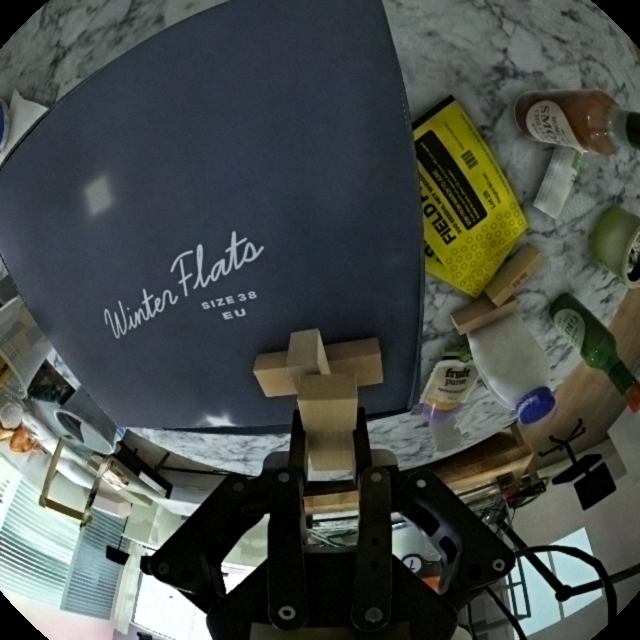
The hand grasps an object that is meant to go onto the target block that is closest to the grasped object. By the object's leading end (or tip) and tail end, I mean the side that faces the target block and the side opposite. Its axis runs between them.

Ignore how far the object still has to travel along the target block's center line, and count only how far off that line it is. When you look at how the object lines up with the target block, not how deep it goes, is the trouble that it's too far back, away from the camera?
Yes
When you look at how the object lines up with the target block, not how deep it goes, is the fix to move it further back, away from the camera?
No
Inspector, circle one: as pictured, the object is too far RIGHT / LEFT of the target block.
Right
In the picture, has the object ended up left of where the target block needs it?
No
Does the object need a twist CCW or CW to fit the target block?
It needs an 8° twist CCW.
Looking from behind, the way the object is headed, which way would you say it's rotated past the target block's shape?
Clockwise.
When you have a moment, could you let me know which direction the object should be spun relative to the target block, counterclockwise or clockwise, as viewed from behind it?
Counterclockwise
